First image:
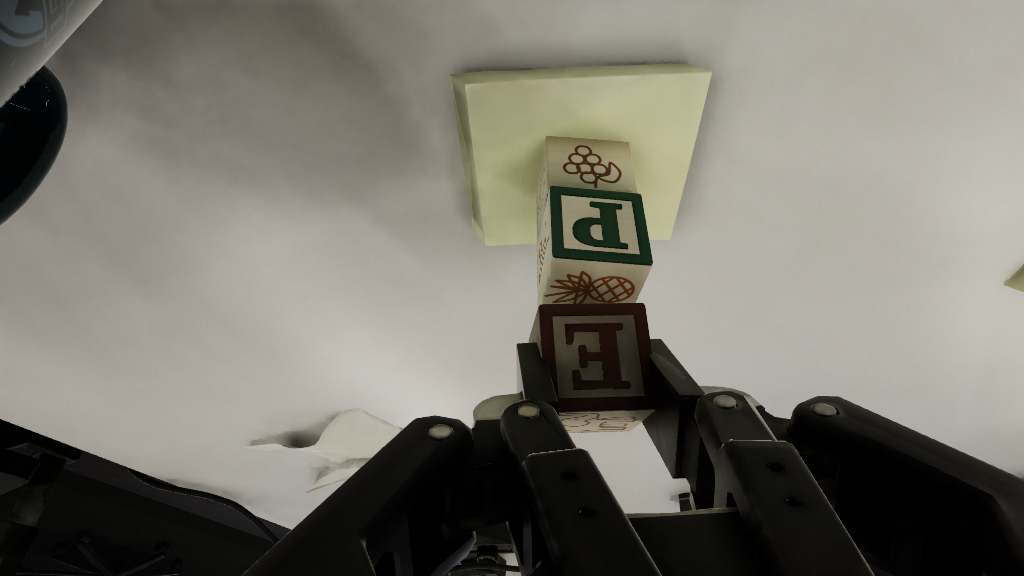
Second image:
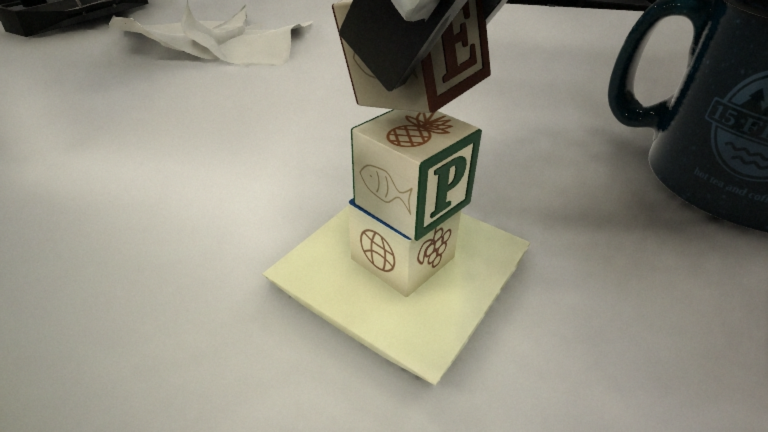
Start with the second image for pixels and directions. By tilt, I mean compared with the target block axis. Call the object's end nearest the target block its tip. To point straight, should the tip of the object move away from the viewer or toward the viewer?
away
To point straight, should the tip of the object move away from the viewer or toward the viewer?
away
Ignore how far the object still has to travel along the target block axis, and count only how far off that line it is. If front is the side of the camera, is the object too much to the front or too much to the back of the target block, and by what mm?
Too much to the back, 3 mm.
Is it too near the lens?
No
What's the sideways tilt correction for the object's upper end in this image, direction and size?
Right, 13°
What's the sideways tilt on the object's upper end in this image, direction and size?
Left, 13°
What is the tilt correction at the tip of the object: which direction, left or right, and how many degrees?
Left, 13°
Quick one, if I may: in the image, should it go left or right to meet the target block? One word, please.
left
